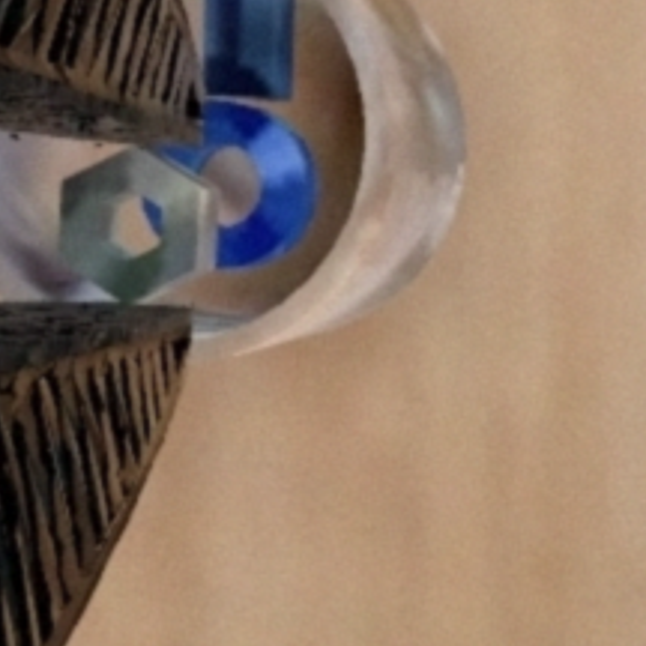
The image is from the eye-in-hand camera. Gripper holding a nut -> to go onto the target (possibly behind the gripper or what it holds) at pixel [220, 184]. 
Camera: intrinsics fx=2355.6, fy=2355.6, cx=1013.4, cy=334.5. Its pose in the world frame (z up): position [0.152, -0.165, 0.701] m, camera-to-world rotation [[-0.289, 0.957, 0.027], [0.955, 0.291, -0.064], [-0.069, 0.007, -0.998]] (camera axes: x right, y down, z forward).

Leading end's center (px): (150, 225)
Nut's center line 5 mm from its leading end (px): (128, 224)
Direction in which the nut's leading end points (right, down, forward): [-0.02, -0.03, 1.00]
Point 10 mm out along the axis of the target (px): (175, 178)
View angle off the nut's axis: 19°

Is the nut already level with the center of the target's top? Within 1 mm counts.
No
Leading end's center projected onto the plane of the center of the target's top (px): (272, 236)

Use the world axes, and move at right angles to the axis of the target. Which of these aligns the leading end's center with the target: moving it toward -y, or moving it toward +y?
-y

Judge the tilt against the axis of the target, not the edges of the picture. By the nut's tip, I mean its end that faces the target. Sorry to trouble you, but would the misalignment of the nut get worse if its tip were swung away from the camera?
Yes

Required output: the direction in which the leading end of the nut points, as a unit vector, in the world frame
[0.00, -0.09, -1.00]

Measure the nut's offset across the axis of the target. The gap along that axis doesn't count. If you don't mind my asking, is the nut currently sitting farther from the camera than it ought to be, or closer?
closer

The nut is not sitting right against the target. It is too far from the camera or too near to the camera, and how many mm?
Too near to the camera, by 5.6 mm.
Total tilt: 5°
